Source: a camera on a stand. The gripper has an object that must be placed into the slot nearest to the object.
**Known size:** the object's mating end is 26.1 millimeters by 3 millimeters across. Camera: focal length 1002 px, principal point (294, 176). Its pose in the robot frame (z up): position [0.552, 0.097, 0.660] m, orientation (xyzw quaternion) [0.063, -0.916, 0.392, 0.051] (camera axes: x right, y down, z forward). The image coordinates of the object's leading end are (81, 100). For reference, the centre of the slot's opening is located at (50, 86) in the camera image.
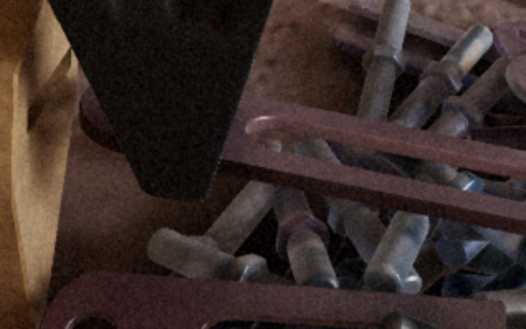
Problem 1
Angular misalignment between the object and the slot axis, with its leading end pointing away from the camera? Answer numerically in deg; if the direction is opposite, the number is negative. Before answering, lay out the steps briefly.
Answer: If it were straight, the object would be seen about 79° from end-on
It's seen about 80° from end-on
Its rear end leans 80 - 79 = 1° away from the camera, so its leading end points towards the camera
=> -1
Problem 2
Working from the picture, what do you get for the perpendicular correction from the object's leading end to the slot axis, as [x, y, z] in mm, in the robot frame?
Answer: [0.0, 0.0, 2.0]
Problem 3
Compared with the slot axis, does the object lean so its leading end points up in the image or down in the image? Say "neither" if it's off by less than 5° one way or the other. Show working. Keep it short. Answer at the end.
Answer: Leading end at (81, 100)
50 mm back along its center line: (356, 156)
If it were straight, that would be at (358, 150)
The difference has a component of 6.9 px down in the image
At about 5.58 px/mm, that's 6.9 / 5.58 = 1.2 mm
Its rear end leans asin(1.2 / 50) = 1° that way, so its leading end points up in the image
=> neither
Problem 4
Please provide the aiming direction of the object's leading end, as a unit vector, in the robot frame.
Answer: [1.00, -0.02, 0.04]
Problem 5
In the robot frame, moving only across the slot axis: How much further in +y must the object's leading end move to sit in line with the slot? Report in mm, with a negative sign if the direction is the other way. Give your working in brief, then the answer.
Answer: Move down in the image ≈ -1.5 mm, along [0.02, 0.66, -0.75]
Move away from the camera ≈ -1.4 mm, along [-0.02, -0.75, -0.66]
y: -1.5 × 0.66 + -1.4 × -0.75 = 0.1 mm
=> 0.1
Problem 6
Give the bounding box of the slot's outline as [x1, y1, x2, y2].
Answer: [26, 43, 72, 135]
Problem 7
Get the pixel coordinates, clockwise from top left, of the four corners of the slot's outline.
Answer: (72, 43), (70, 66), (26, 135), (27, 110)
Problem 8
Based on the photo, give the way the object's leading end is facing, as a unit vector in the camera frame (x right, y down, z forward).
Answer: [-0.98, -0.20, -0.05]
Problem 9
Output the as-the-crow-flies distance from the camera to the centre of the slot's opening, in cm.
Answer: 18.2 cm
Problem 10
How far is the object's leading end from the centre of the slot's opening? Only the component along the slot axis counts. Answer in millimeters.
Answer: 5.4 mm
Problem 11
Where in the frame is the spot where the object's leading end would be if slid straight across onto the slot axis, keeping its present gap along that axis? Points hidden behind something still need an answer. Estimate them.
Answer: (81, 92)
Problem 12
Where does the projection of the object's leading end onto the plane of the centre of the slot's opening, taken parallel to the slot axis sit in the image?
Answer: (51, 95)
